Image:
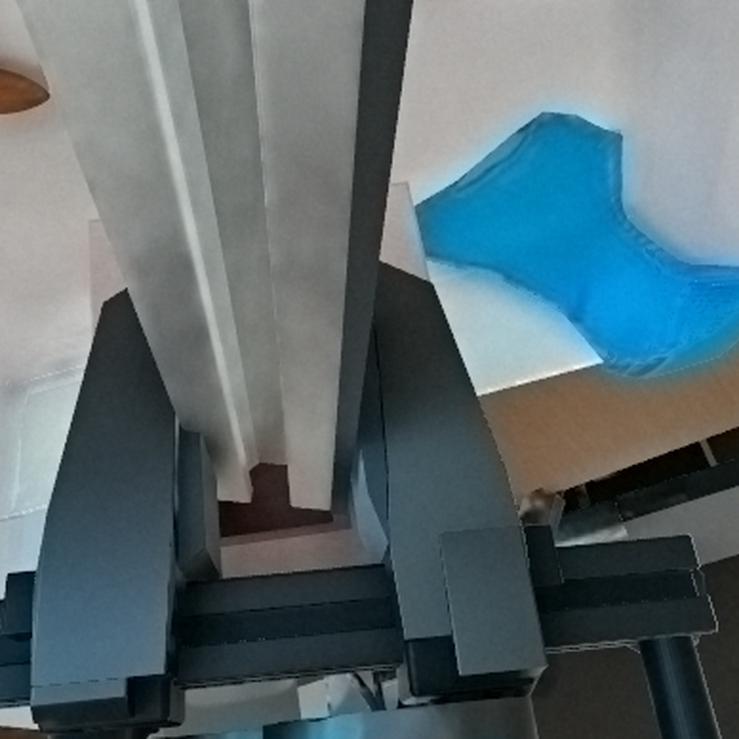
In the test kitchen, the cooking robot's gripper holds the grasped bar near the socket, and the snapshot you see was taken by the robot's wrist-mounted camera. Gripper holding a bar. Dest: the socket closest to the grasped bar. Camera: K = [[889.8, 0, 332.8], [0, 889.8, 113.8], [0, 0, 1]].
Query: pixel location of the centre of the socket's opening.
(260, 456)
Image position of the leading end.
(283, 438)
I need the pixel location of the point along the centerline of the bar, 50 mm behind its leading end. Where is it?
(271, 306)
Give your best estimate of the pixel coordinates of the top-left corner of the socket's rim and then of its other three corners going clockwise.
(182, 396), (320, 375), (342, 520), (193, 545)
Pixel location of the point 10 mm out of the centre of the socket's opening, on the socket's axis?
(258, 445)
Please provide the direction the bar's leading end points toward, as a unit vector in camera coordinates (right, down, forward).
[-0.02, 0.59, 0.81]
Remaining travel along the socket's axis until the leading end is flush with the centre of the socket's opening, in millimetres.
Can't tell exactly from nearly end-on: probably 10 to 28 mm. A side view would help.
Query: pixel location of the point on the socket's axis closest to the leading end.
(258, 439)
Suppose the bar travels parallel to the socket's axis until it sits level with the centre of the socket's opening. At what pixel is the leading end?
(282, 455)
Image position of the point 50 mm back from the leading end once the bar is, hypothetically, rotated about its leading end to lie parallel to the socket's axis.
(284, 349)
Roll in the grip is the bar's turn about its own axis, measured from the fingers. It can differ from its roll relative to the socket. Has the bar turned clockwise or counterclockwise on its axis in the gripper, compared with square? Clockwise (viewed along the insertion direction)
clockwise
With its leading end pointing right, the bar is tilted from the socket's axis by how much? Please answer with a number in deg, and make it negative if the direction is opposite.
+2
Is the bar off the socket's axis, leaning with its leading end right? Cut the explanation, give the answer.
yes
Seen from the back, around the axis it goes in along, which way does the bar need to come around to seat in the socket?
Counterclockwise
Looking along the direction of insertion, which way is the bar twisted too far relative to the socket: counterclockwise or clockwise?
clockwise
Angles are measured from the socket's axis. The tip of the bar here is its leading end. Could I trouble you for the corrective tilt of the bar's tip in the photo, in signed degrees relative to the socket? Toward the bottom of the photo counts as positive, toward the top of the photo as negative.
-6°
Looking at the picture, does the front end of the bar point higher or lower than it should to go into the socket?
lower
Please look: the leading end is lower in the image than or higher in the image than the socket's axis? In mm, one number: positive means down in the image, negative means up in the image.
-0.3
